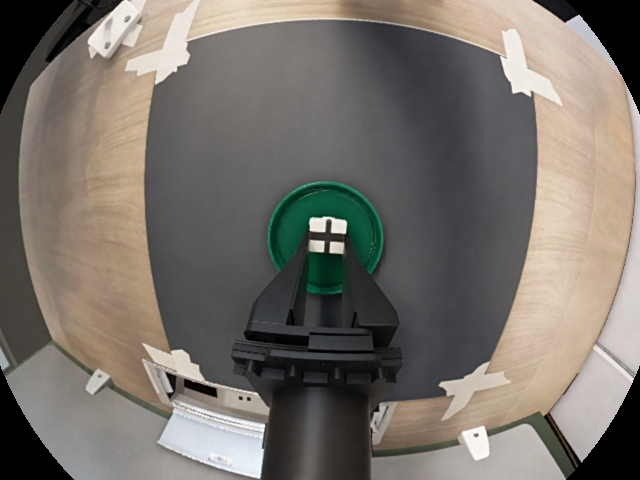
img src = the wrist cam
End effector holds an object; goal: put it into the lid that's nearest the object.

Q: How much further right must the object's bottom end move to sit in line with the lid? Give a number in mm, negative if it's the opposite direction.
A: -1.0
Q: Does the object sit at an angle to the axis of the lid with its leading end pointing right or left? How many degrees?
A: Left, 2°
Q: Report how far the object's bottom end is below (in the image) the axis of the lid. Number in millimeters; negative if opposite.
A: -7.9
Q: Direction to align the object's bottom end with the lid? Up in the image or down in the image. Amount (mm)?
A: Down, 7.9 mm
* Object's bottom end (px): (325, 233)
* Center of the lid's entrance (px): (324, 241)
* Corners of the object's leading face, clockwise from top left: (311, 217), (342, 219), (339, 249), (309, 246)
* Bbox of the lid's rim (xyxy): [270, 184, 380, 292]
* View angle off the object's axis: 11°
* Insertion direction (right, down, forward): [0.06, -0.22, 0.97]
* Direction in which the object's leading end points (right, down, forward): [0.04, -0.22, 0.97]
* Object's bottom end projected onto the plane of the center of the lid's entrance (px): (326, 231)
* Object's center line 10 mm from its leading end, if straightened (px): (325, 236)
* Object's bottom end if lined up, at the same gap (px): (324, 243)
